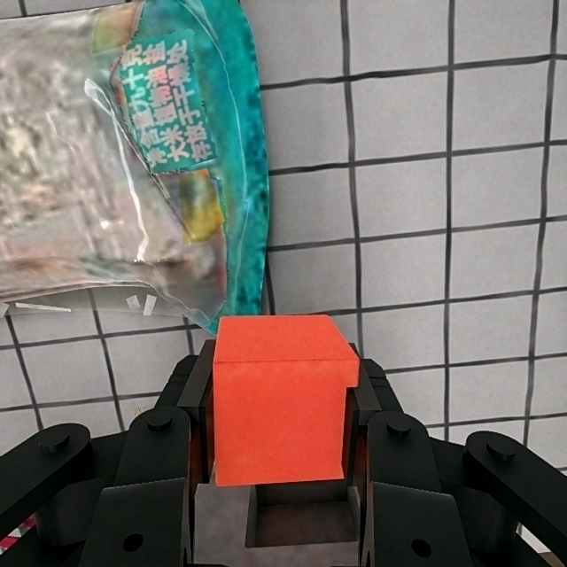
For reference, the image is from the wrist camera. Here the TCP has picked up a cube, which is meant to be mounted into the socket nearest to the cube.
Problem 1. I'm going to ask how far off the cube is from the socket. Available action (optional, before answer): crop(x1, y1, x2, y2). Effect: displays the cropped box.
crop(100, 247, 420, 567)
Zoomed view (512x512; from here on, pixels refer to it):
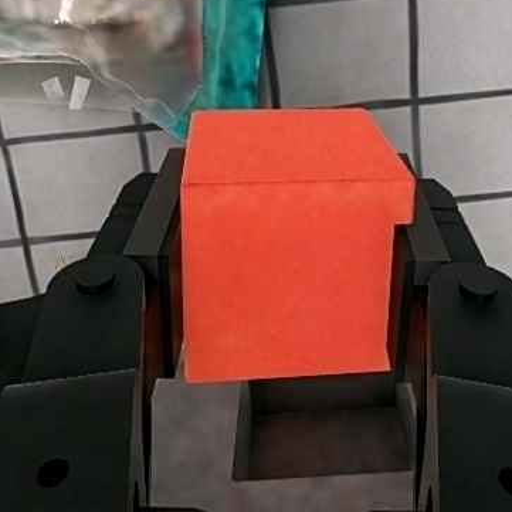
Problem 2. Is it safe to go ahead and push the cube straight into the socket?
No. Swing the cube's back end 5° left, pivoting on its leading end. Twist it 6° clockwise, as seen from its back end. Move the cube 6 mm right and 10 mm away from the camera. Then push it straight in.
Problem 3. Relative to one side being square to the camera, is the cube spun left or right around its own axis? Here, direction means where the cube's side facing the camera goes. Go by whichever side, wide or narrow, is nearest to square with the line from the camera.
right
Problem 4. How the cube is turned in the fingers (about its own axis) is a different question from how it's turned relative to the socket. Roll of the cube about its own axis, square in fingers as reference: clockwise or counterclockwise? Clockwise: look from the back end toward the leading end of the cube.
counterclockwise
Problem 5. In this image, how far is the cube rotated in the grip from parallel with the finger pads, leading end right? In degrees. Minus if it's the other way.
0
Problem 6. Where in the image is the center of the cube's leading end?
(285, 311)
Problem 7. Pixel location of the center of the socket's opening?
(323, 400)
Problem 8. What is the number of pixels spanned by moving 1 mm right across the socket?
4.5
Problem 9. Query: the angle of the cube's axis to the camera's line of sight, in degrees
54
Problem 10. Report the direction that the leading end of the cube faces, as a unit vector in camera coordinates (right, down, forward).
[-0.02, 0.97, 0.23]
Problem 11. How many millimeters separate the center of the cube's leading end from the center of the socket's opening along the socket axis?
31 mm
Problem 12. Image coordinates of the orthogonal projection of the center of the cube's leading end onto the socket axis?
(315, 276)
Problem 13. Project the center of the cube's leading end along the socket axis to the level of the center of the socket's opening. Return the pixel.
(296, 443)
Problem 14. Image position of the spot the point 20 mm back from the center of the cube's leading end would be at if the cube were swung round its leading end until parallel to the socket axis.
(277, 216)
